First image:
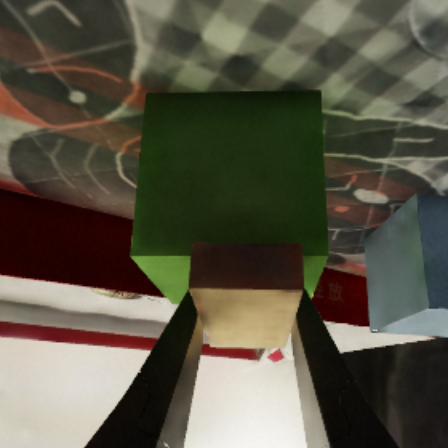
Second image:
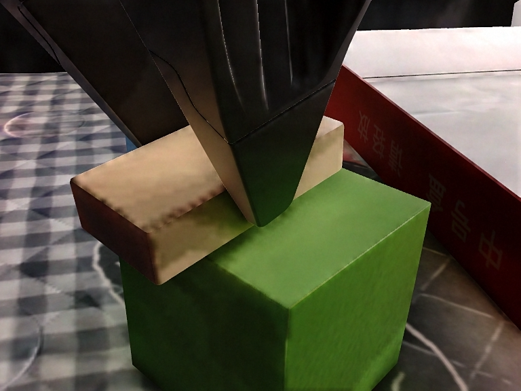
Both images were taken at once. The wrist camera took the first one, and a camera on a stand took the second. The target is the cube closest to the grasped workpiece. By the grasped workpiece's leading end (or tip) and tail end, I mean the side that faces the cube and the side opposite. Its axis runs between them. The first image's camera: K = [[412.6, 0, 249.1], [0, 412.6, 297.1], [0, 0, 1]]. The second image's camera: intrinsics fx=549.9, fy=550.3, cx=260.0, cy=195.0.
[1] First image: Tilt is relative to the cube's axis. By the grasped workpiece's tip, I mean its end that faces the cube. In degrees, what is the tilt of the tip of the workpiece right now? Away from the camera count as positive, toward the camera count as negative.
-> +5°

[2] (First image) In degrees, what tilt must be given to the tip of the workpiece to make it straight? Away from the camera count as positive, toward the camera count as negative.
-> -5°

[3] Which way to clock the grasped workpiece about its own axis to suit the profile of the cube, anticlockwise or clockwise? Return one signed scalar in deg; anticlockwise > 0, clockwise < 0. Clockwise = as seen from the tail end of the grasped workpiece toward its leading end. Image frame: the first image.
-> 2

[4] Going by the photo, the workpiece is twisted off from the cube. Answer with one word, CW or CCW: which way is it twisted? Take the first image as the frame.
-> CW

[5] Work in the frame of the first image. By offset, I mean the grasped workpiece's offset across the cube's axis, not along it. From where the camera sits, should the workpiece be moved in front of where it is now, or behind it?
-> behind

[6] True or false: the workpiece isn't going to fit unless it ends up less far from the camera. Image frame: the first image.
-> False
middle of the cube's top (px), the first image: x=235, y=285
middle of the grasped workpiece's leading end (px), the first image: x=247, y=285
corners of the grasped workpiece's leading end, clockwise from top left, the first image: x=190, y=240, x=303, y=242, x=285, y=315, x=211, y=314
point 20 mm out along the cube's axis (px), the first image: x=233, y=339
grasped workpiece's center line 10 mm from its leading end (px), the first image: x=247, y=313
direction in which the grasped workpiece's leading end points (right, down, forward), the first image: [0.02, -0.93, 0.36]
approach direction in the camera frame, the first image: [0.02, -0.96, 0.27]
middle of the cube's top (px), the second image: x=273, y=199
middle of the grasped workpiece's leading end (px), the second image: x=220, y=197
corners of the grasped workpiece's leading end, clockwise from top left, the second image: x=80, y=228, x=262, y=135, x=343, y=169, x=157, y=289
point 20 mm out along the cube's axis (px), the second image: x=277, y=129
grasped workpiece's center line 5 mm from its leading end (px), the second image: x=218, y=180
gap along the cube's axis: 0.44 cm
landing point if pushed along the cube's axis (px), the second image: x=220, y=212
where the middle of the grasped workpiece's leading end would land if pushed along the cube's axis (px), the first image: x=248, y=273

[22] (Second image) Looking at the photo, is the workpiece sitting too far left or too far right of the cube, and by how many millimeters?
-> Too far left, 13.6 mm

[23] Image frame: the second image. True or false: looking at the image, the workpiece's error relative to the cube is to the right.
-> False
